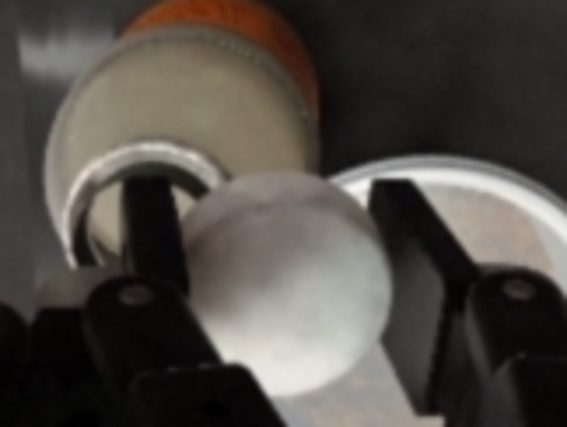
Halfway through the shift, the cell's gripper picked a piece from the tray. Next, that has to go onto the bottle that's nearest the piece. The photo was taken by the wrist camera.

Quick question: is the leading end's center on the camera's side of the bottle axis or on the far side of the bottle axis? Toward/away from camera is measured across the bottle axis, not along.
camera's side
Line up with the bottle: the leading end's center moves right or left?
left
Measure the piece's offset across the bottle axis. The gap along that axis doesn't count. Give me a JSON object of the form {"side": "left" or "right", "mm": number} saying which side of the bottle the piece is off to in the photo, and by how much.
{"side": "right", "mm": 20.7}
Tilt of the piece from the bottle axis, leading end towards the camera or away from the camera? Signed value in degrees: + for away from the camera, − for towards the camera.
-8.4
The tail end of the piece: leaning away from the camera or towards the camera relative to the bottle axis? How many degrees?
8.4 deg away
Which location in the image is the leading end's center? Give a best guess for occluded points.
(273,273)
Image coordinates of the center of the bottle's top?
(155,236)
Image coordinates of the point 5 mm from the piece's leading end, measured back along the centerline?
(277,291)
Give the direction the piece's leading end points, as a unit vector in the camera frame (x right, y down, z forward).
[0.02, -0.40, 0.92]
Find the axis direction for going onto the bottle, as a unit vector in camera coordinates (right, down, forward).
[0.19, -0.22, 0.96]
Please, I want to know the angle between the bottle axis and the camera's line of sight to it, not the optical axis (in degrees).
21.2
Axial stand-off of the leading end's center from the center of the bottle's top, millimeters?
30.6 mm
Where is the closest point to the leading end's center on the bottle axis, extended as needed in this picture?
(127,300)
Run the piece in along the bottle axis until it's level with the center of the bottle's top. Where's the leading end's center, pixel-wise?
(280,211)
